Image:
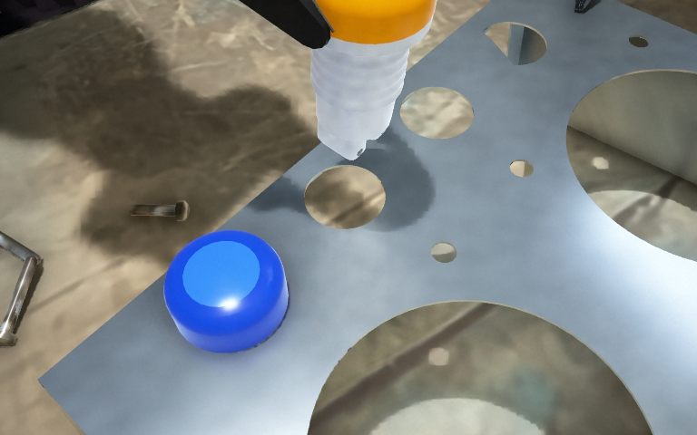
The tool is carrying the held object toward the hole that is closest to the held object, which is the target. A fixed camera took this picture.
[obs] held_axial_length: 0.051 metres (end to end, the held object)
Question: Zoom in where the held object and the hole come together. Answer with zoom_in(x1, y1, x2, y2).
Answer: zoom_in(90, 0, 500, 410)
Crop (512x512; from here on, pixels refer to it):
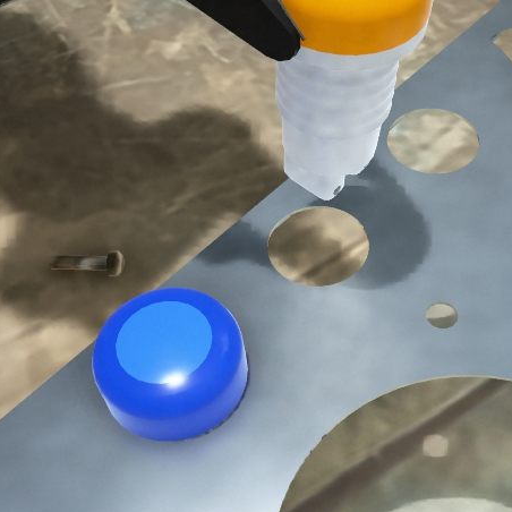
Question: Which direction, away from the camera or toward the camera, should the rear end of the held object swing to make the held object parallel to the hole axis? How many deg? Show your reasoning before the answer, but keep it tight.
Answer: Leading end at (326,171)
30 mm back along its center line: (338,50)
If it were straight, that would be at (323,45)
The difference has a component of 4.5 px toward the camera
At about 3.9 px/mm, that's 4.5 / 3.9 = 1.2 mm
Its rear end leans asin(1.2 / 30) = 2° that way, so its leading end points away from the camera
Answer: Away, 2°
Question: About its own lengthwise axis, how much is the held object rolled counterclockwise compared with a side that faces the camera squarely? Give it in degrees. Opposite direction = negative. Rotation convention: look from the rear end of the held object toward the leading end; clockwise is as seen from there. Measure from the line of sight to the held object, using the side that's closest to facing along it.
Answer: -34
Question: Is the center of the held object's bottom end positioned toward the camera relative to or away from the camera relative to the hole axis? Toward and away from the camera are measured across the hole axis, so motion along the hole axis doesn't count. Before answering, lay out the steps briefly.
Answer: Leading end at (326,171), hole at (318,244)
Gap along the axis ≈ 18.3 mm
Pushed straight in, it lands at (327,230)
Its miss has a component of 13.8 px away from the camera
Scale that way ≈ 3.67 px/mm
Offset = 13.8 / 3.67 = 3.8 mm
Answer: Away
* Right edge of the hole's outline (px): (369,243)
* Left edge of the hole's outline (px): (266,246)
